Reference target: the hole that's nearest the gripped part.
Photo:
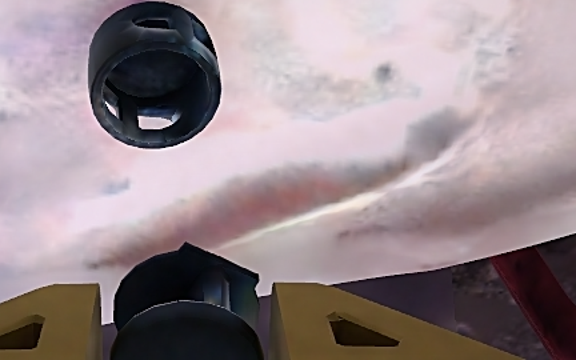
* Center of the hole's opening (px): (156, 97)
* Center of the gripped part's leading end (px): (186, 305)
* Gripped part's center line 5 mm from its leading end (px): (186, 348)
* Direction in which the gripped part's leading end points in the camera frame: [0.00, -0.41, 0.91]
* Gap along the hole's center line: 35.4 mm
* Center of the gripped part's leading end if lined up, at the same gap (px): (186, 319)
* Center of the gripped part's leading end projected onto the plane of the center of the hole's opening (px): (156, 85)
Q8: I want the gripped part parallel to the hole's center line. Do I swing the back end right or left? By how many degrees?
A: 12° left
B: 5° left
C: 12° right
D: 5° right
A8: D
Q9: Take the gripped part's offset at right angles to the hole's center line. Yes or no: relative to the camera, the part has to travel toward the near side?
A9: No
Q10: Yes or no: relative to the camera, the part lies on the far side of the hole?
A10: No
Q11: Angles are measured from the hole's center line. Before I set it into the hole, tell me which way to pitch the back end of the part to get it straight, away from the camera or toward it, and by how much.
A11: Away from the camera by 2°
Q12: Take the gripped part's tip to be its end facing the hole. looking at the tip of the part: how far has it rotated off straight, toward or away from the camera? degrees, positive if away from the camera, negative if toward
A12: +2°
